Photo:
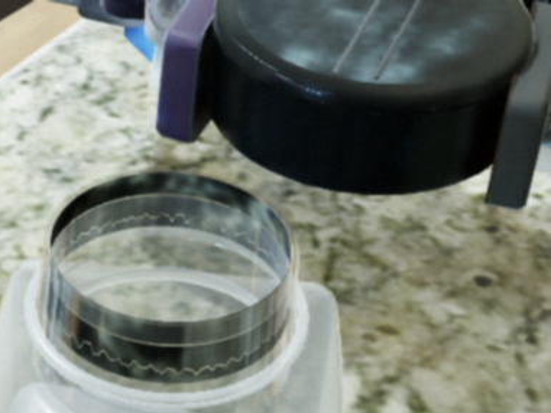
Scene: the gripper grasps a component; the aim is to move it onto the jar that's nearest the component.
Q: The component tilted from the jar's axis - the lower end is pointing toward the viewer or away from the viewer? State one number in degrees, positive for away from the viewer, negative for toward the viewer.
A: -1
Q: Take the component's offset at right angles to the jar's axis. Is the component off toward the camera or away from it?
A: away
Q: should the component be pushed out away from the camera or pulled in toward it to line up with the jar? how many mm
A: pulled in toward the camera, 5.4 mm
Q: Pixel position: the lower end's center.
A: (360, 107)
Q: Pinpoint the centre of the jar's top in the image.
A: (170, 243)
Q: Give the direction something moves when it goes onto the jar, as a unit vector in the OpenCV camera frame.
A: [-0.02, 0.75, 0.67]
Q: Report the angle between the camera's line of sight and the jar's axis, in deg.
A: 52 degrees
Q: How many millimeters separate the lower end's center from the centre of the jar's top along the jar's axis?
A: 30.8 mm
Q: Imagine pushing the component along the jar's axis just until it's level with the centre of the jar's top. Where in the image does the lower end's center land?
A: (339, 243)
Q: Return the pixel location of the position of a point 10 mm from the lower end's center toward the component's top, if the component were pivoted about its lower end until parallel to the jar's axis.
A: (367, 59)
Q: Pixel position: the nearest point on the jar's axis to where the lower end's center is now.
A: (180, 107)
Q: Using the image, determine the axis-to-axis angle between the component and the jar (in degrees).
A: 1 degree
